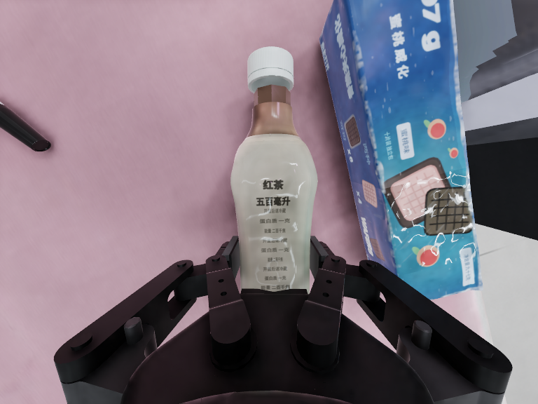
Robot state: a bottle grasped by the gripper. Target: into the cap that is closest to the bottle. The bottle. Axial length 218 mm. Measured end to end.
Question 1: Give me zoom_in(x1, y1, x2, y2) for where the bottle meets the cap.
zoom_in(160, 0, 350, 190)
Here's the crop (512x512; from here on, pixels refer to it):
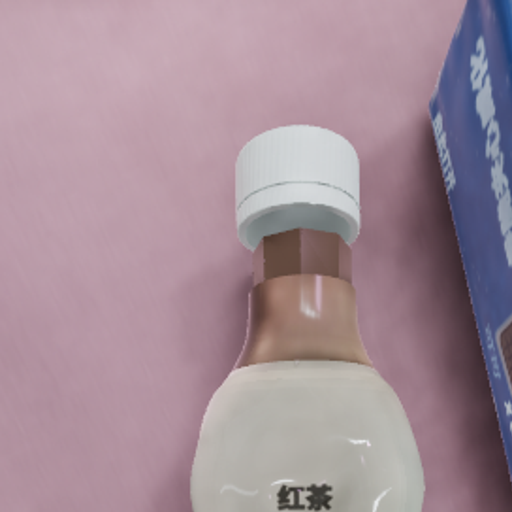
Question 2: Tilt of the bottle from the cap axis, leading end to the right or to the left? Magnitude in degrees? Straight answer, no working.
Right, 0.4°
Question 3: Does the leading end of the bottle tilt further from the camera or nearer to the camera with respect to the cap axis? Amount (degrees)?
Further, 0.9°
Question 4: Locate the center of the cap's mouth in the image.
(298, 235)
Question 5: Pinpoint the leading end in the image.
(301, 251)
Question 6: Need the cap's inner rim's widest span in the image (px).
107 px
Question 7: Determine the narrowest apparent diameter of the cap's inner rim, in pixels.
50 px
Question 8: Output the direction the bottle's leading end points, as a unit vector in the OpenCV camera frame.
[-0.01, -0.99, -0.16]
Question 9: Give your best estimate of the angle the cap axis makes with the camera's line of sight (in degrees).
67.0°
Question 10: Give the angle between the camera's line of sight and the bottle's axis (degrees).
67.5°
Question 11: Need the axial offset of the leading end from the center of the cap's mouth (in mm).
3 mm
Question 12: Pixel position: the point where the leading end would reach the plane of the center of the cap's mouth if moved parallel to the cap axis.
(301, 239)
